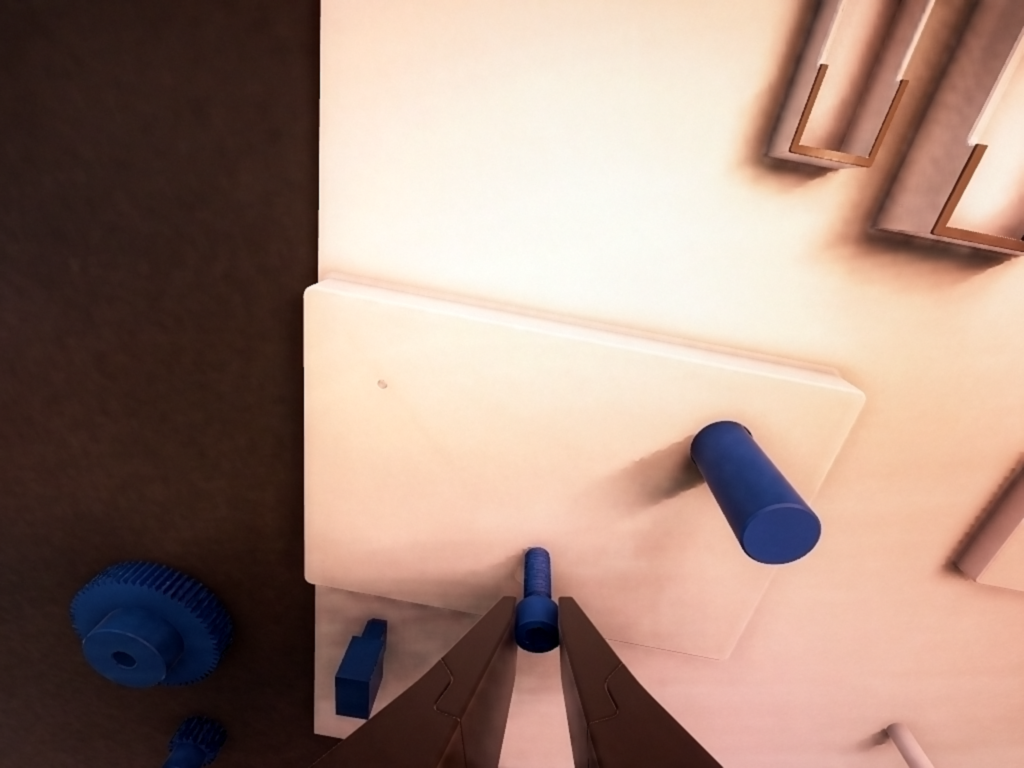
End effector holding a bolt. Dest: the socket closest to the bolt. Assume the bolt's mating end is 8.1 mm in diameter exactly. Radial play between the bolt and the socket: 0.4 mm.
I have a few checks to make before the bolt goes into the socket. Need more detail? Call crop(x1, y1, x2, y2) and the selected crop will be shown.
crop(460, 500, 630, 670)
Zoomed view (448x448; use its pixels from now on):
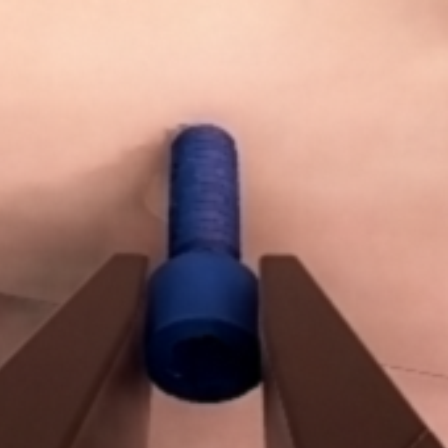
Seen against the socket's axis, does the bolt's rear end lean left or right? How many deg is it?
right, 1°
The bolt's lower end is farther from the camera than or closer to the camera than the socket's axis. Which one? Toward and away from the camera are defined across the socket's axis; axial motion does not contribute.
closer
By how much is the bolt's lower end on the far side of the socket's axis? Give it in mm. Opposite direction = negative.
-8.7
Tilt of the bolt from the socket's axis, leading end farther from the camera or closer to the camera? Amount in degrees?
closer, 1°
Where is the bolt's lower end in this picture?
[204, 150]
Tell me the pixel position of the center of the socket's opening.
[181, 195]
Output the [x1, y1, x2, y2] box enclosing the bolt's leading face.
[170, 124, 238, 175]
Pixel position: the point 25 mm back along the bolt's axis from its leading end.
[204, 332]
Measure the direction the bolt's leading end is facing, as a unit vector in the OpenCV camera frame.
[0.05, -0.40, 0.91]
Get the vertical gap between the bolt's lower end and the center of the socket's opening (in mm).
1.3 mm
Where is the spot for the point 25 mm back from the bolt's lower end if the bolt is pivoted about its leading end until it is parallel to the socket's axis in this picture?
[199, 329]
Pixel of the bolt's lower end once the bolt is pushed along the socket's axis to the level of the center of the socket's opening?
[204, 142]
